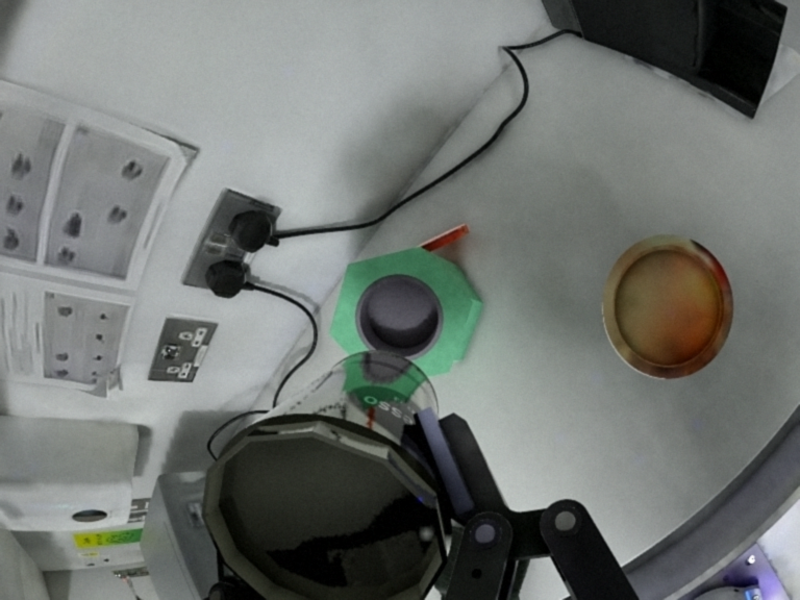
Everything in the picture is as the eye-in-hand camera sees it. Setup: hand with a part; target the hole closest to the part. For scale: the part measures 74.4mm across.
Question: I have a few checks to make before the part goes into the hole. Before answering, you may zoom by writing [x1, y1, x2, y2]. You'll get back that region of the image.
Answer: [190, 130, 660, 600]
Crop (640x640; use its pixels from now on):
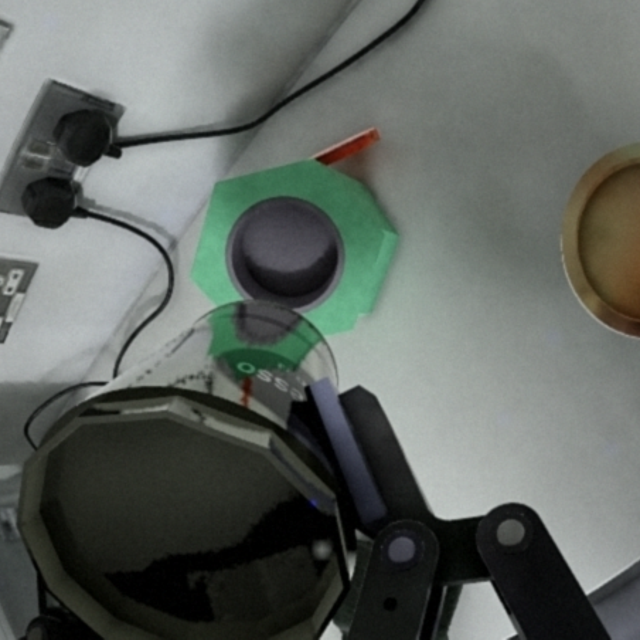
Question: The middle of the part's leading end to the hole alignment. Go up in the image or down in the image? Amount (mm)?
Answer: 34 mm up
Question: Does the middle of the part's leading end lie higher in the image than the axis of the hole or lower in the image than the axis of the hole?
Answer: lower
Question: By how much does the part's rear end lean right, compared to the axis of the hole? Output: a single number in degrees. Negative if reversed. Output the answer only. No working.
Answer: 3
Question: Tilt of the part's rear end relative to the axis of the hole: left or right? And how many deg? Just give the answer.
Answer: 3 deg right
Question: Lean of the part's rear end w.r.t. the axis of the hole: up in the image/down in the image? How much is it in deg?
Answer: 6 deg up
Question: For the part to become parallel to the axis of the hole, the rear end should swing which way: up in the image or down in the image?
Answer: down
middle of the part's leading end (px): [254, 381]
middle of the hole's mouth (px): [284, 257]
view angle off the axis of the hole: 11 deg
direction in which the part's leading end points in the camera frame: [0.06, 0.01, 1.00]
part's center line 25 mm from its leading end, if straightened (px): [243, 405]
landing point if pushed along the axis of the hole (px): [289, 303]
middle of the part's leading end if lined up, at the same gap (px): [243, 307]
